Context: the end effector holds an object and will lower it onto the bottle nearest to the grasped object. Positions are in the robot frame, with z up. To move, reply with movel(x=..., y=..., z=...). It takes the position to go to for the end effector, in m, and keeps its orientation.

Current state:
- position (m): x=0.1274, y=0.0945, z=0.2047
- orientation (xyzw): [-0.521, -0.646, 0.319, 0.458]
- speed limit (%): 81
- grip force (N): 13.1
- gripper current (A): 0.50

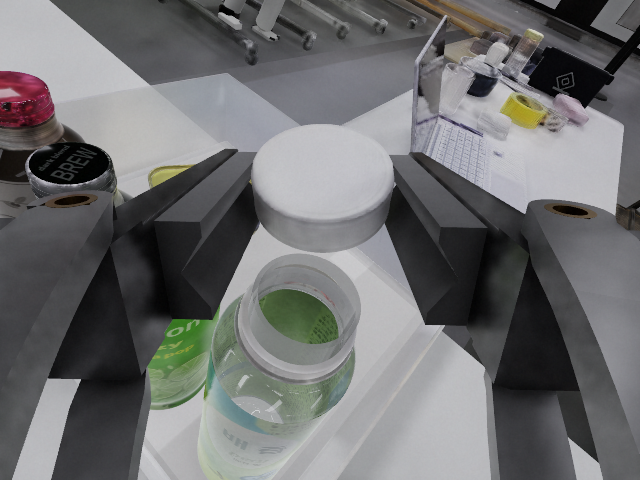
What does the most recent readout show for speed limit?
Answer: 81%
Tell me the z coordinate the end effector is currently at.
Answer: 0.2047 m
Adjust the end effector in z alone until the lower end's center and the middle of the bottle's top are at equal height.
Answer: movel(x=0.1274, y=0.0945, z=0.1815)
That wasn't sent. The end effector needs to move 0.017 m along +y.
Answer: movel(x=0.1274, y=0.1115, z=0.2047)
